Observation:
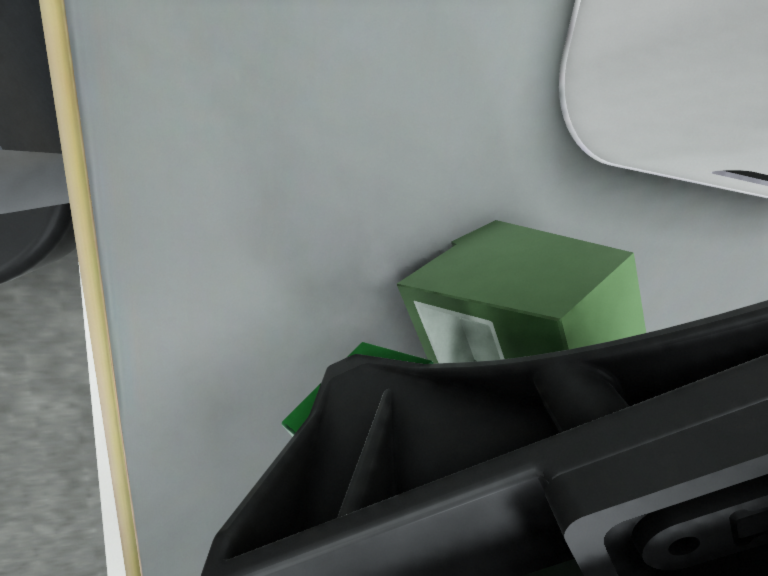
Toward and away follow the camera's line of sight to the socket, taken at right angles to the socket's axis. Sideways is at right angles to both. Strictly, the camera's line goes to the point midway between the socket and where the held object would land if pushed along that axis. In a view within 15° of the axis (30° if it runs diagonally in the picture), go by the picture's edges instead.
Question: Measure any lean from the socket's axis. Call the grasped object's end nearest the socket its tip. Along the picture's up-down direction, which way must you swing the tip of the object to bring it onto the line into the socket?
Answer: Downward
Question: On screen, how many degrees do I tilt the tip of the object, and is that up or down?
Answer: 10°, down
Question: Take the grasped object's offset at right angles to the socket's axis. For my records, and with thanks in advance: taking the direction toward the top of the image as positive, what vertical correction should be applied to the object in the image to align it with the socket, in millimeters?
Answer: -1.8 mm
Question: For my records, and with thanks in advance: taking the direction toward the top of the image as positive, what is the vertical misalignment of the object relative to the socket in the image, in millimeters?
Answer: +1.8 mm
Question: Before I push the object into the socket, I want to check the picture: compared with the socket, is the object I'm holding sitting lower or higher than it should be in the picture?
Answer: higher
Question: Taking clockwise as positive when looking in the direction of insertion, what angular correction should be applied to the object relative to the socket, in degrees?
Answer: 2°
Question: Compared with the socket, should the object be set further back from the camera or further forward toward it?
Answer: Further back
